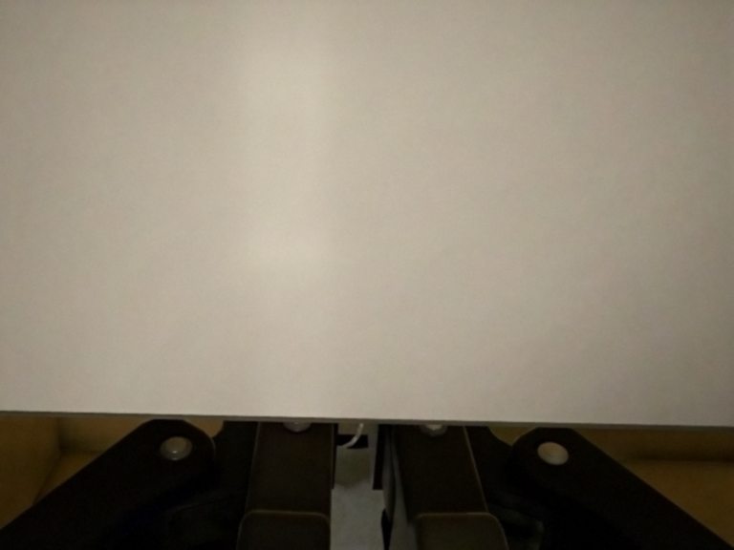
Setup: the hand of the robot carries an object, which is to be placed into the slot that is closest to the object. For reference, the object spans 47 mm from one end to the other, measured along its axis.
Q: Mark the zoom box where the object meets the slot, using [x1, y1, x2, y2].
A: [270, 390, 400, 520]
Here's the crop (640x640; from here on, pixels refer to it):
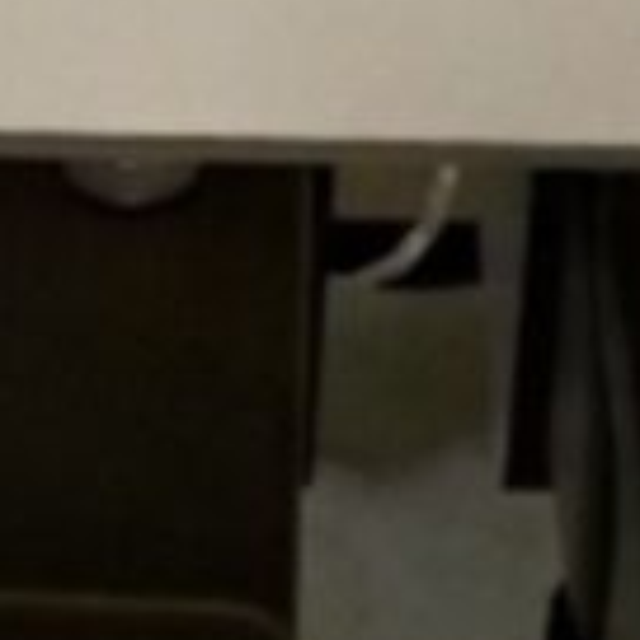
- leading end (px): [350, 295]
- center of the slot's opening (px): [351, 253]
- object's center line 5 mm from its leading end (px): [357, 195]
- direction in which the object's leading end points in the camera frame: [-0.07, 0.97, 0.24]
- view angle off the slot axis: 56 degrees
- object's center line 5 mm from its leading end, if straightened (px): [357, 202]
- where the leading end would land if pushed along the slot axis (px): [349, 305]
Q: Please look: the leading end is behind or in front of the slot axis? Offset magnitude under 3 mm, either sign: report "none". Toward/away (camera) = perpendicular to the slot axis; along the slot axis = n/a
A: in front
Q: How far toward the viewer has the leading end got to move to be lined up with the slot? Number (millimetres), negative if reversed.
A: -4.2
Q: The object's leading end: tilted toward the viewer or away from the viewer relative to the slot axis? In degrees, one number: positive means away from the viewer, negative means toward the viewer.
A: -8
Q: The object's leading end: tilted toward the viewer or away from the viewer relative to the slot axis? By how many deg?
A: toward, 8 degrees
